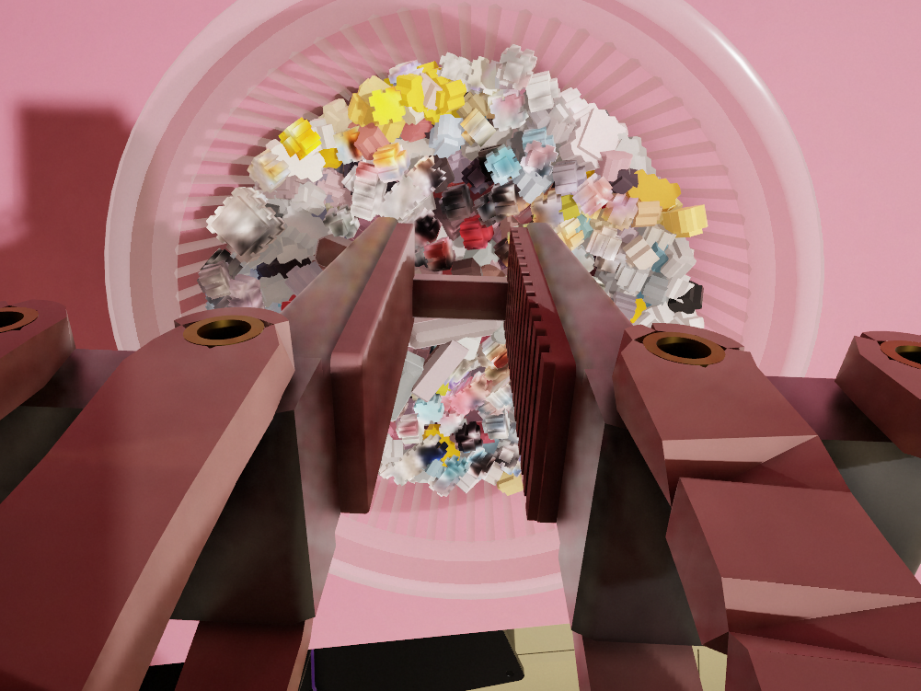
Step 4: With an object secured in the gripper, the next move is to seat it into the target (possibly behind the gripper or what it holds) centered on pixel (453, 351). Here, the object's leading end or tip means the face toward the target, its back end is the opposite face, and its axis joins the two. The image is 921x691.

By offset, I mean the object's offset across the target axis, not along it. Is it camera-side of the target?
Yes.

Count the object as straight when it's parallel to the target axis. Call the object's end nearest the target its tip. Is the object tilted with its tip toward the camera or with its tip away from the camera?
It's tilted 8° with its tip away from the camera.

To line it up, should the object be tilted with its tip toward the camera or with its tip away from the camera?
Tilt it 8° with its tip toward the camera.

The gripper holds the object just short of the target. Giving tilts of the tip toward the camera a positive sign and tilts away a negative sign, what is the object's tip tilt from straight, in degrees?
-8°
